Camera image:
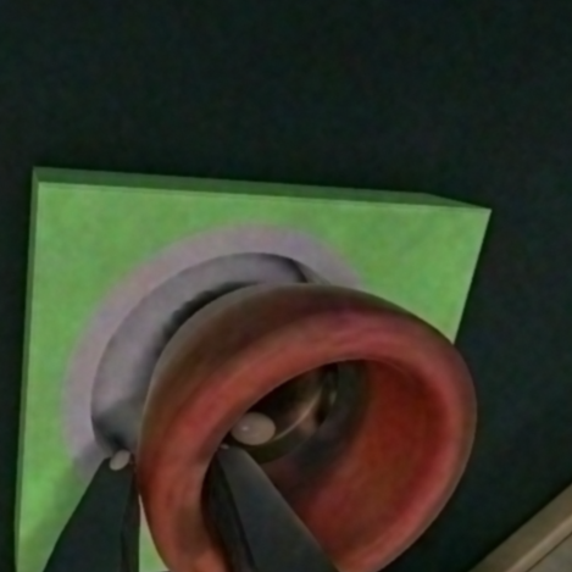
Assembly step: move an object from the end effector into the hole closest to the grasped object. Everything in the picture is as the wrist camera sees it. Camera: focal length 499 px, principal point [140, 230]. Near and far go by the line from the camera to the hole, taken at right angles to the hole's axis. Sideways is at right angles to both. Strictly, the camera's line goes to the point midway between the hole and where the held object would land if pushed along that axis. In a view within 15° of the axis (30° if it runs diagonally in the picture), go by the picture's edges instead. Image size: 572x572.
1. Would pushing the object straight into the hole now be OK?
No. Shift the object 5 mm left. Then slide it straight in.
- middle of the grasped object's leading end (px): [252, 380]
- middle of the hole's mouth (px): [232, 389]
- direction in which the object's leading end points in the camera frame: [-0.25, -0.31, 0.92]
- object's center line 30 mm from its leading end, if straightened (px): [324, 465]
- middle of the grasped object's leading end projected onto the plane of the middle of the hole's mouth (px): [247, 375]
